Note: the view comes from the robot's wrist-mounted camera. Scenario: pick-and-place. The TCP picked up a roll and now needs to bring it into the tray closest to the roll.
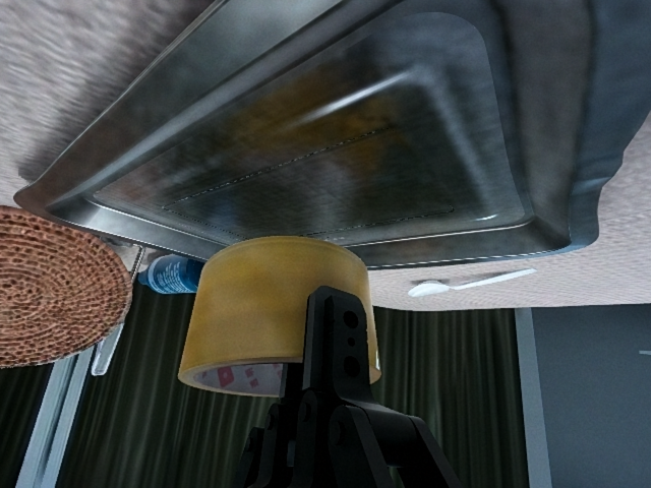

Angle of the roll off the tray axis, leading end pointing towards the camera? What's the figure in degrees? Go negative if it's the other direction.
-19
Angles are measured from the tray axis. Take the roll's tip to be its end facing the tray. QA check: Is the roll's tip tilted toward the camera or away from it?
The tip is tilted 19° away from the camera.
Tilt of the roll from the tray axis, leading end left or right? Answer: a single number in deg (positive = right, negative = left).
-3
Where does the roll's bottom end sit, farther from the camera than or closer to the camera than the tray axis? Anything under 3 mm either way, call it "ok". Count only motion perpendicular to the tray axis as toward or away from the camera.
farther
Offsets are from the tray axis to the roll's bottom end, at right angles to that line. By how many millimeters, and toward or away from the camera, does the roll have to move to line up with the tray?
18.8 mm toward the camera.
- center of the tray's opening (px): (291, 231)
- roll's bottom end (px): (286, 283)
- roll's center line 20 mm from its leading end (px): (284, 317)
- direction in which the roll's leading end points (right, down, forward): [-0.03, -0.82, 0.57]
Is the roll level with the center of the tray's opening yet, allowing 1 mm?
no
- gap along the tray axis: 25.1 mm
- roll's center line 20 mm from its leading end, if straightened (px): (282, 319)
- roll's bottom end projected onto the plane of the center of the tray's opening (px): (290, 241)
